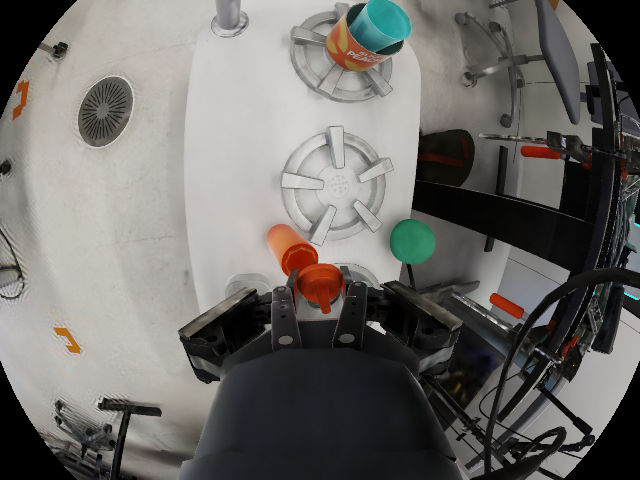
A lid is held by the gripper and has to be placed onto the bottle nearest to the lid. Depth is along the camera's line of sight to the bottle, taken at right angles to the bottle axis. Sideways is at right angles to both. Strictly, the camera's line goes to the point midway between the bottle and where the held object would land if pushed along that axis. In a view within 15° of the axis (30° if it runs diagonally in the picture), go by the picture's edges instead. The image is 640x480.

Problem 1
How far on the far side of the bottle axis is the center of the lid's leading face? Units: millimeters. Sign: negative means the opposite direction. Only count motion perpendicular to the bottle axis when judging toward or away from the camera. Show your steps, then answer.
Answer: Leading end at [319, 279], bottle at [301, 263]
Gap along the axis ≈ 30.9 mm
Pushed straight on, it lands at [308, 263]
Its miss has a component of 3.9 px farther from the camera
Scale that way ≈ 1.01 px/mm
Offset = 3.9 / 1.01 = 3.9 mm
So: +3.9
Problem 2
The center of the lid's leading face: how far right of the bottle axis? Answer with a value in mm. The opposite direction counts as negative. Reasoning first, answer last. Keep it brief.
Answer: Leading end at [319, 279], bottle at [301, 263]
Gap along the axis ≈ 30.9 mm
Pushed straight on, it lands at [308, 263]
Its miss has a component of 6.2 px right
Scale that way ≈ 1.15 px/mm
Offset = 6.2 / 1.15 = 5.4 mm
So: +5.4
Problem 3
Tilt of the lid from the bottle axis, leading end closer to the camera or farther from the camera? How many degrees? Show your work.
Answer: Leading end at [319, 279]
30 mm back along its center line: [323, 311]
If it were straight, that would be at [333, 300]
The difference has a component of 5.6 px farther from the camera
At about 1.14 px/mm, that's 5.6 / 1.14 = 4.9 mm
Its tail end leans asin(4.9 / 30) = 9° that way, so its leading end points closer to the camera
So: 9° closer
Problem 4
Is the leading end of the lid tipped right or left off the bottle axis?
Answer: right
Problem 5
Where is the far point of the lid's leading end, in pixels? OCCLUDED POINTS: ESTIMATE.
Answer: [328, 292]
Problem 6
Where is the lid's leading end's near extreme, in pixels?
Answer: [309, 265]
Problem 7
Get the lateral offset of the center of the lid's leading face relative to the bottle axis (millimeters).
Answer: 6.6
